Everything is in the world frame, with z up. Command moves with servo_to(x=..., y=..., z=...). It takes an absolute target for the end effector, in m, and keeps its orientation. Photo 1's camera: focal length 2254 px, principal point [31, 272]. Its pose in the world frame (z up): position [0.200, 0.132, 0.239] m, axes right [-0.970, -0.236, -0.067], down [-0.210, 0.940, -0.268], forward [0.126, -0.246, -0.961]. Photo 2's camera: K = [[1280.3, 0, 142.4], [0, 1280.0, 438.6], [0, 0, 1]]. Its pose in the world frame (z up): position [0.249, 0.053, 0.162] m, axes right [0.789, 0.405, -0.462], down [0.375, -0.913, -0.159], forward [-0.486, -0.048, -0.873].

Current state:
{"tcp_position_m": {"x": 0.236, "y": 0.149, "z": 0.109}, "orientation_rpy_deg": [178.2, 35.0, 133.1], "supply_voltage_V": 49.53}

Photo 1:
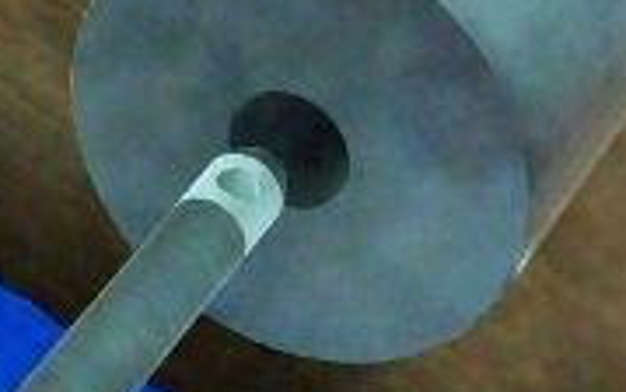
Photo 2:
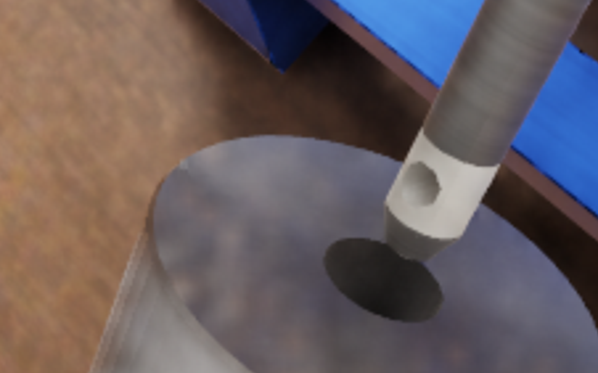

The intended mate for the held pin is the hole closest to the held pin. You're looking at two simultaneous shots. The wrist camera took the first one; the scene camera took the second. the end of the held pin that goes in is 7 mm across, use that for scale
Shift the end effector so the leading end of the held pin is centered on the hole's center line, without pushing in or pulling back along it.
servo_to(x=0.235, y=0.149, z=0.109)

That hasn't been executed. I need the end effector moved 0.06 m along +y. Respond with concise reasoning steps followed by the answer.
Now at {"x": 0.236, "y": 0.149, "z": 0.109}
Move by {"x": 0.000, "y": 0.060, "z": 0.000}
x: 0.236 + 0.000 = 0.236
y: 0.149 + 0.060 = 0.209
z: 0.109 + 0.000 = 0.109
Answer: servo_to(x=0.236, y=0.209, z=0.109)
